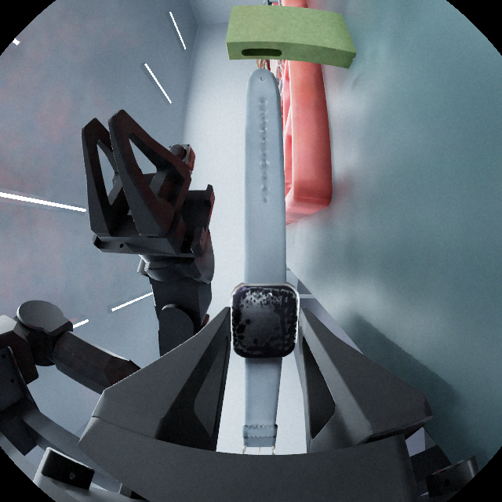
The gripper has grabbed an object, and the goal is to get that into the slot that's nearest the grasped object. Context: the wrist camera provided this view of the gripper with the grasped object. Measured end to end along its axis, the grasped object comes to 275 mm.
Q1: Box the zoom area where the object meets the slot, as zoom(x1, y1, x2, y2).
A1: zoom(180, 0, 330, 150)
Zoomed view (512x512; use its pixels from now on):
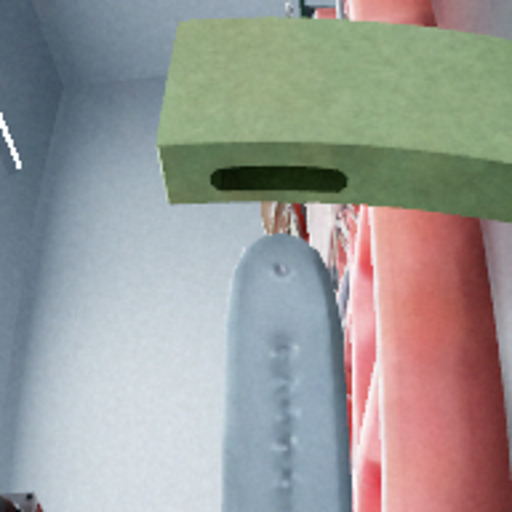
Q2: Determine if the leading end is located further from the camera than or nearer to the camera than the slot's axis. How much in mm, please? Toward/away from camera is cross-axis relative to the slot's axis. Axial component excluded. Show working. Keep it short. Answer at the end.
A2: Leading end at [280, 236], slot at [278, 178]
Gap along the axis ≈ 5.7 mm
Pushed straight in, it lands at [280, 218]
Its miss has a component of 39.7 px further from the camera
Scale that way ≈ 3.54 px/mm
Offset = 39.7 / 3.54 = 11.2 mm
=> 11.2 mm further
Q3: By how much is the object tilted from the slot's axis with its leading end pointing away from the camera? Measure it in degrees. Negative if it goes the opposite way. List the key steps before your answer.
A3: If it were straight, the object would be seen about 45° from end-on
It's seen about 44° from end-on
Its tail end leans 45 - 44 = 1° nearer to the camera, so its leading end points further from the camera
=> 1
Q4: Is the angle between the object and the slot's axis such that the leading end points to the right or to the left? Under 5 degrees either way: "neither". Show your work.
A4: Leading end at [280, 236]
50 mm back along its center line: [285, 447]
If it were straight, that would be at [277, 448]
The difference has a component of 8.2 px to the right
At about 6.21 px/mm, that's 8.2 / 6.21 = 1.3 mm
Its tail end leans asin(1.3 / 50) = 1° that way, so its leading end points to the left
=> neither
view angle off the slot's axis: 40 degrees
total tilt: 2 degrees
